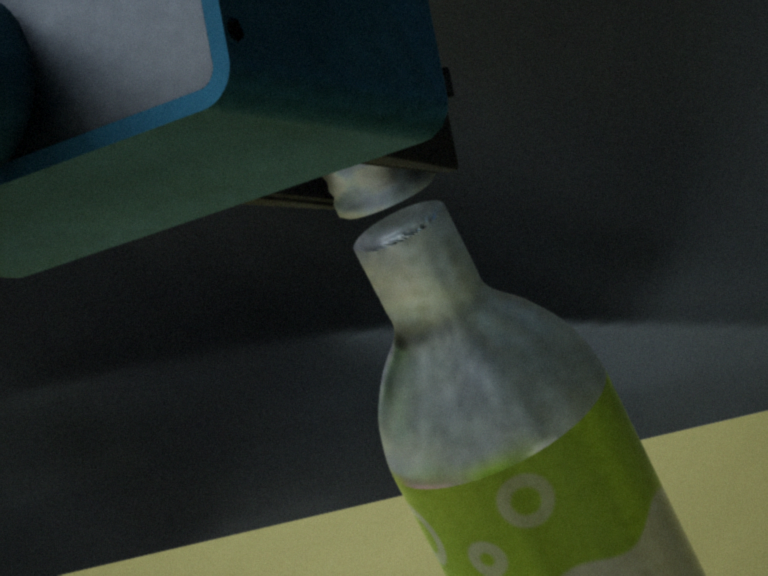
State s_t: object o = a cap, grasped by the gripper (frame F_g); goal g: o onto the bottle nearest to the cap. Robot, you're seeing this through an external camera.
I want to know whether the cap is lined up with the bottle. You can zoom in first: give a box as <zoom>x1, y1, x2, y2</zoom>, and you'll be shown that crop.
<zoom>300, 120, 490, 310</zoom>
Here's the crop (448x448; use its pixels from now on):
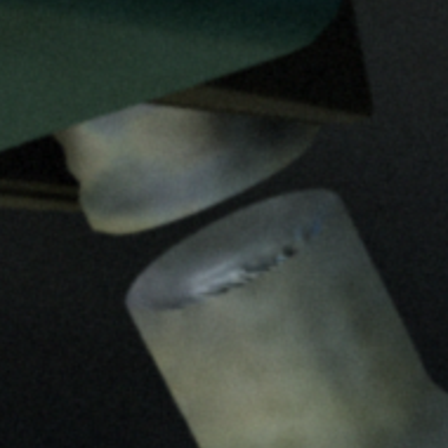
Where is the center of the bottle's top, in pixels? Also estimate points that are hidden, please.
[233, 251]
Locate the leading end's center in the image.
[209, 184]
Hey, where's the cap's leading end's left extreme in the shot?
[95, 235]
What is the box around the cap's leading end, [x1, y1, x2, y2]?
[95, 129, 323, 239]
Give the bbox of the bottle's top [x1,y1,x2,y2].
[125, 189, 341, 316]
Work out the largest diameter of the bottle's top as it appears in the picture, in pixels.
239
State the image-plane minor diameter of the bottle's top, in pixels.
72
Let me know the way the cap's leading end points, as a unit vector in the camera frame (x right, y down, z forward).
[0.41, 0.89, 0.21]
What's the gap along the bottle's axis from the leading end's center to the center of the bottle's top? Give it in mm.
4 mm
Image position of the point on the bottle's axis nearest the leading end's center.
[218, 223]
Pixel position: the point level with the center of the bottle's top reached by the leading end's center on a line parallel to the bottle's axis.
[223, 212]
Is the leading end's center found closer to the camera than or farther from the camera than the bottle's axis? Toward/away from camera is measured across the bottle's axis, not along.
farther
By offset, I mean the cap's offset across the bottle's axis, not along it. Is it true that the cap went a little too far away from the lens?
Yes
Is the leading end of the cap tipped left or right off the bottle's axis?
left
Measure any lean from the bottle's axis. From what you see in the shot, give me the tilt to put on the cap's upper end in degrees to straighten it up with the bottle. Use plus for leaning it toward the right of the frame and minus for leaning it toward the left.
-3°
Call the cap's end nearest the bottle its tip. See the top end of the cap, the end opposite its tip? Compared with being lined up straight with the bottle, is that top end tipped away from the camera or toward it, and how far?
Away from the camera, 6 degrees.
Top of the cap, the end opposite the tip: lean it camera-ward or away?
Camera-ward
